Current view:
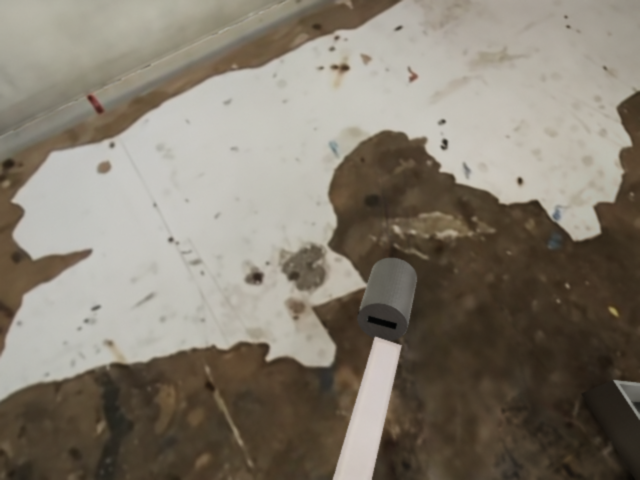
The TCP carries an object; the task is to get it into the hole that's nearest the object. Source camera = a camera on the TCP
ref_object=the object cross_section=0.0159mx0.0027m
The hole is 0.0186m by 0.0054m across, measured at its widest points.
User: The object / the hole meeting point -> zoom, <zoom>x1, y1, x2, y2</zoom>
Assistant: <zoom>280, 250, 490, 460</zoom>
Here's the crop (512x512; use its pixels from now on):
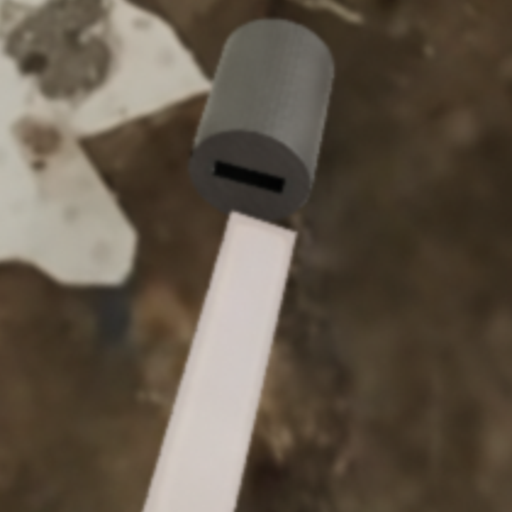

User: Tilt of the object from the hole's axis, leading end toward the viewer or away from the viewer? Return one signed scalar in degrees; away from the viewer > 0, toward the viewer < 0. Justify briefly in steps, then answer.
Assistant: If it were straight, the object would be seen about 46° from end-on
It's seen about 43° from end-on
Its tail end leans 46 - 43 = 3° toward the viewer, so its leading end points away from the viewer
So: 3

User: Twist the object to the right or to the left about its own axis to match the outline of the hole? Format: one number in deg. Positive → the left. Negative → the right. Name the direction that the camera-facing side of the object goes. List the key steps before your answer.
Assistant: Across its leading end, its midline runs from (230, 214) to (294, 236)
Matched to the hole, that would run from (230, 216) to (295, 235)
So it's rolled about 4° to the right
So: 4

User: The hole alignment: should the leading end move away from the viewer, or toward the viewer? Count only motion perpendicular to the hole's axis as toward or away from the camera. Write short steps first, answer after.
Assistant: Leading end at (262, 225), hole at (248, 177)
Gap along the axis ≈ 28.3 mm
Pushed straight in, it lands at (280, 146)
Its miss has a component of 37.4 px toward the viewer
Scale that way ≈ 2.83 px/mm
Offset = 37.4 / 2.83 = 13.2 mm
So: Away

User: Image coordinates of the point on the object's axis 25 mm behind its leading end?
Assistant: (243, 300)

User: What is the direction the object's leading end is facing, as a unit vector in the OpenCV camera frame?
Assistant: [0.28, -0.50, 0.82]

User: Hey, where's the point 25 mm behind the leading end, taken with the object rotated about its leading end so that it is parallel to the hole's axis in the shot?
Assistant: (244, 306)

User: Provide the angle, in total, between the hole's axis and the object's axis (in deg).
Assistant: 4°
